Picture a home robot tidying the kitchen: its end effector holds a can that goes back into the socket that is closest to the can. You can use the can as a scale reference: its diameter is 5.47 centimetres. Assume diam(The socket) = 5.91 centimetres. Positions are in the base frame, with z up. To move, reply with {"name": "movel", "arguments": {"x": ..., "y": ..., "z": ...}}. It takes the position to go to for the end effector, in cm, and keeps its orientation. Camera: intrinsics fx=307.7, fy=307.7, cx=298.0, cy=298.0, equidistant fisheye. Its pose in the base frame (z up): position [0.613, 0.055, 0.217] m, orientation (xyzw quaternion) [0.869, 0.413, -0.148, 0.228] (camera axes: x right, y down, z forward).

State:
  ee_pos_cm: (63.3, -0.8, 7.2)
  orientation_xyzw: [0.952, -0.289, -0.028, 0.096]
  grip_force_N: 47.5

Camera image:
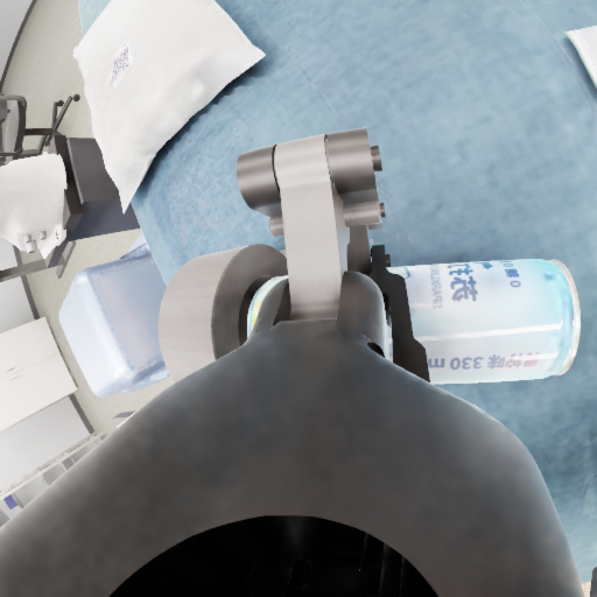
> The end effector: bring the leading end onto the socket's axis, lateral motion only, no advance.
{"name": "movel", "arguments": {"x": 63.4, "y": -0.9, "z": 6.7}}

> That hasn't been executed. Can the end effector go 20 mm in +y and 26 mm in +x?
{"name": "movel", "arguments": {"x": 65.9, "y": 1.2, "z": 7.2}}
